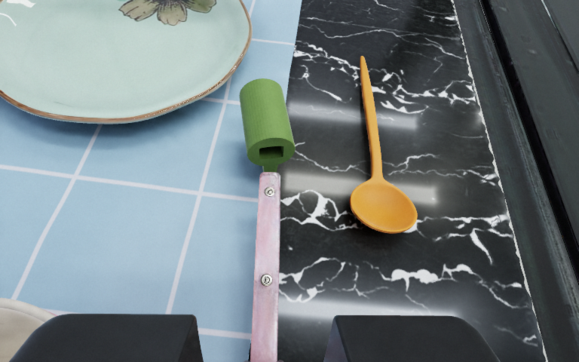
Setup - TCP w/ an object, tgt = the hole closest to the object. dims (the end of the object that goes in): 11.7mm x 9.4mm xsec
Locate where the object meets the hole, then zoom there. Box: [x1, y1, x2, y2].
[190, 100, 330, 240]
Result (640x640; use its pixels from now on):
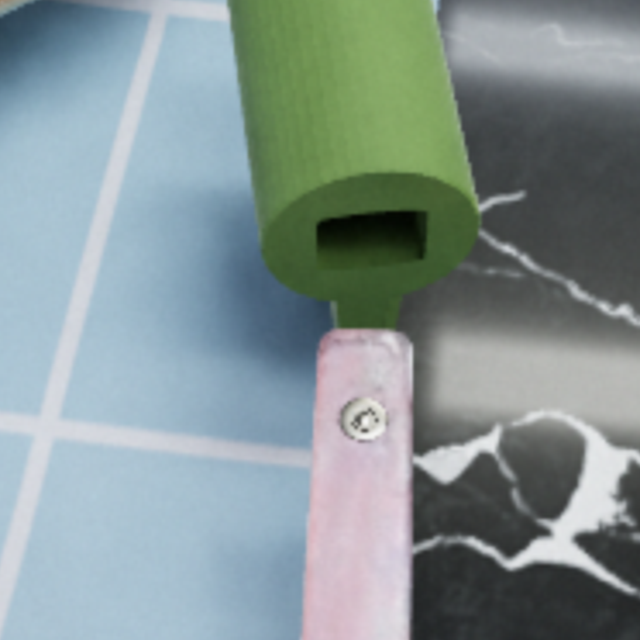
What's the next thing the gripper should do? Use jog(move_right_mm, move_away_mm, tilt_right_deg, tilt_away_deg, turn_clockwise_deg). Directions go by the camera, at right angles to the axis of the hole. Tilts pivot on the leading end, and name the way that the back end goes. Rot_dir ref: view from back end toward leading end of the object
jog(2.8, 0.5, 10, -2, 1)
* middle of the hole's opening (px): [371, 240]
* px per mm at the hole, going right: 8.0
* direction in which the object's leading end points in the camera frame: [0.00, -0.88, 0.47]
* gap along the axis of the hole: 15 mm
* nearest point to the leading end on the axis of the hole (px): [389, 341]
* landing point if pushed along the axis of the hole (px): [349, 242]
